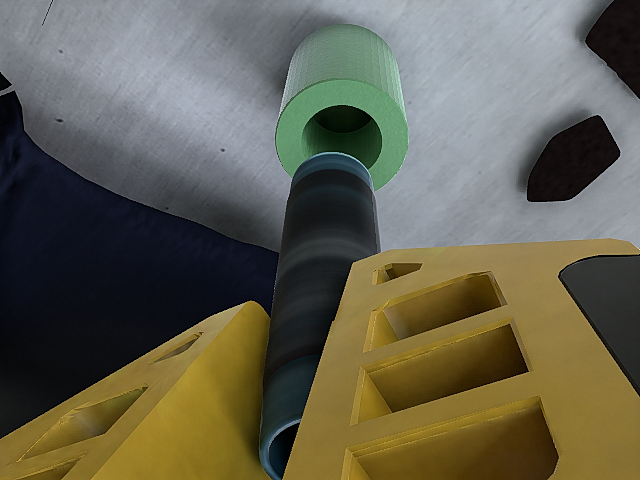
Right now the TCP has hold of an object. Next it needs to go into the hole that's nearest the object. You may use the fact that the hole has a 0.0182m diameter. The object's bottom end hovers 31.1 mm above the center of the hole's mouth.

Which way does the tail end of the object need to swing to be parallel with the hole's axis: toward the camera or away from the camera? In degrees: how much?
0 degrees
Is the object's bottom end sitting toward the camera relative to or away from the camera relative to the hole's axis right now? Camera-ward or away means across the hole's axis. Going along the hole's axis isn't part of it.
toward
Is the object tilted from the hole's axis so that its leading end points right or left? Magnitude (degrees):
1 degree left
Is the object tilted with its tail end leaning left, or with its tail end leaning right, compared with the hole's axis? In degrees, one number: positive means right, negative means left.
1
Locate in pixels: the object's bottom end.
(331, 188)
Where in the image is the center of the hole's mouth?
(341, 143)
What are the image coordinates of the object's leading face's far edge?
(330, 223)
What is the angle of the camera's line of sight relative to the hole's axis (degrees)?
26
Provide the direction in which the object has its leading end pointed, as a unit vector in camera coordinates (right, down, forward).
[0.02, -0.57, 0.82]
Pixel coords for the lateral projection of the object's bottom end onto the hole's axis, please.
(339, 218)
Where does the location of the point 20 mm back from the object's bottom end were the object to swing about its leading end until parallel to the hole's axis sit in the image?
(328, 253)
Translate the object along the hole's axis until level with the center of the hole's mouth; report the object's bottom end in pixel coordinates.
(335, 116)
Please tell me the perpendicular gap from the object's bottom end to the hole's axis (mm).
6.4
